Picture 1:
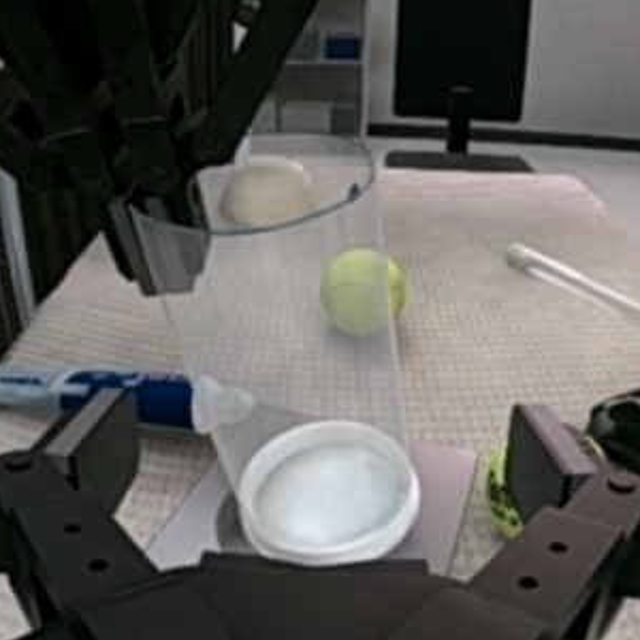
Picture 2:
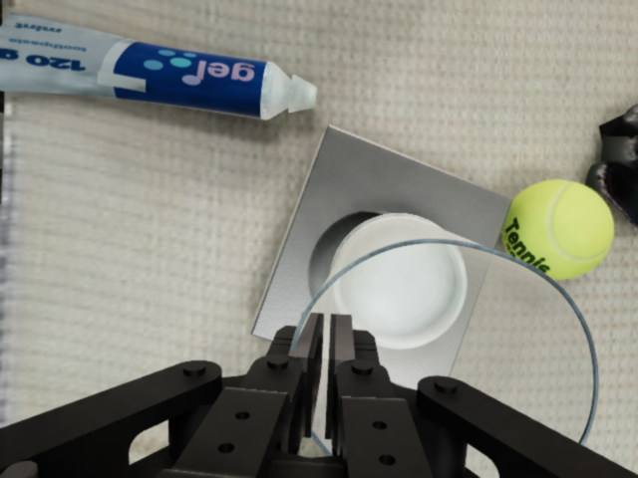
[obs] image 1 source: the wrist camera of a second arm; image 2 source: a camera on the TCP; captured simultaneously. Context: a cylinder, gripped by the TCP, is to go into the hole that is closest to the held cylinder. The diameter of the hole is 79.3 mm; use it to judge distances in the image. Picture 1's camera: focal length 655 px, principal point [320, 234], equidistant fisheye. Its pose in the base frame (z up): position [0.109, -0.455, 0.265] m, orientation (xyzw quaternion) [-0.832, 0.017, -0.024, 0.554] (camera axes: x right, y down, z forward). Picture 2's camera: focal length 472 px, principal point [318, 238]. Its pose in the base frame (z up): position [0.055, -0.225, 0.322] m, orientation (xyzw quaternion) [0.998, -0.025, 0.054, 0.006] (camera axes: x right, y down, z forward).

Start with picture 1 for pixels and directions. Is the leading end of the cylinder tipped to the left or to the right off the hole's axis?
Right
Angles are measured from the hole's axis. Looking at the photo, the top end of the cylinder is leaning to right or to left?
left
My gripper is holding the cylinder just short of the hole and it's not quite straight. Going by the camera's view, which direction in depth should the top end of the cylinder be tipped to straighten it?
Away from the camera
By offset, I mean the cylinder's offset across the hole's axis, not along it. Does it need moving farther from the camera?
Yes.
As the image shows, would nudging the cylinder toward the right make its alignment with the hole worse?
Yes
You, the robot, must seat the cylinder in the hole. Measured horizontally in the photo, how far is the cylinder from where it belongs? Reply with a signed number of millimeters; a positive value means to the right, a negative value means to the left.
+10.5 mm
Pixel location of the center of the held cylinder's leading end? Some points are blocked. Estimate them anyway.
[329, 500]
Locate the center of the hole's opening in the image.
[304, 522]
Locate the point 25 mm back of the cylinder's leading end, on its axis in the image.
[320, 463]
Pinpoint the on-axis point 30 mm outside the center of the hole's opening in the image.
[304, 475]
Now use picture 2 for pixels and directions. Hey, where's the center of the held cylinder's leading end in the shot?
[396, 280]
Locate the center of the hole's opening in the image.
[372, 275]
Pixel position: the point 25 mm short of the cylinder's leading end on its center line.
[401, 289]
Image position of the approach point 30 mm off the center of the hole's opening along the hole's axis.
[385, 280]
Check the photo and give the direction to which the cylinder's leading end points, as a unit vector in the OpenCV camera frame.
[0.07, -0.11, 0.99]
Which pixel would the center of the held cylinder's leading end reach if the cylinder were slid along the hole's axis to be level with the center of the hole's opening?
[389, 277]
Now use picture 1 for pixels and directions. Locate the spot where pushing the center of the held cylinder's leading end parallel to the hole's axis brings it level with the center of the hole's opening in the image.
[328, 525]
